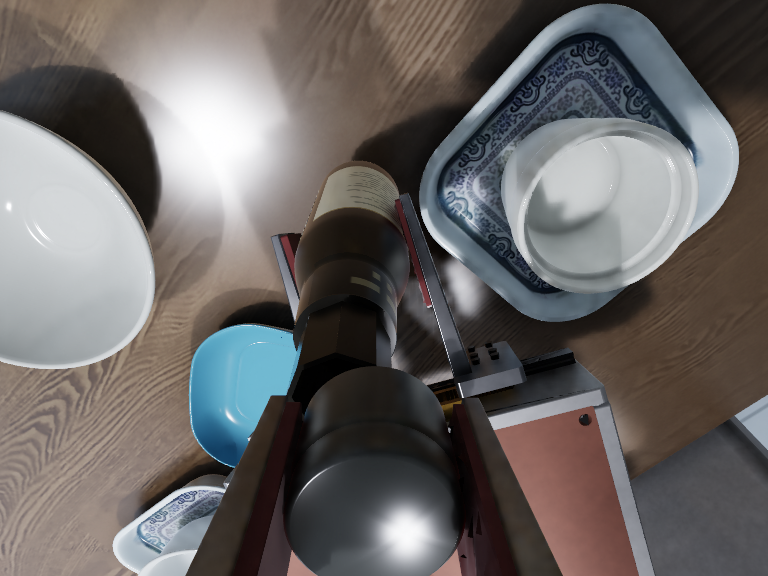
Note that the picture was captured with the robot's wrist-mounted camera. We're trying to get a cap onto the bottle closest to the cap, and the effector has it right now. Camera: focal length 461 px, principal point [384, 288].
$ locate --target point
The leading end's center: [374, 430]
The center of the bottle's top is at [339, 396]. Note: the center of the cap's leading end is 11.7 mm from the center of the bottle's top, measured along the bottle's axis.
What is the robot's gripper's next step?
Swing the cap's rear end 11° further from the camera, pivoting on its leading end. Shift the cap 8.4 mm to the left. Then slide it straight on.
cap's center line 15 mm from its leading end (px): [374, 478]
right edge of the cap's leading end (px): [445, 433]
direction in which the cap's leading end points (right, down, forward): [-0.02, -0.29, 0.96]
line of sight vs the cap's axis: 34°
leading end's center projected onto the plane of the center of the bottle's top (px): [374, 394]
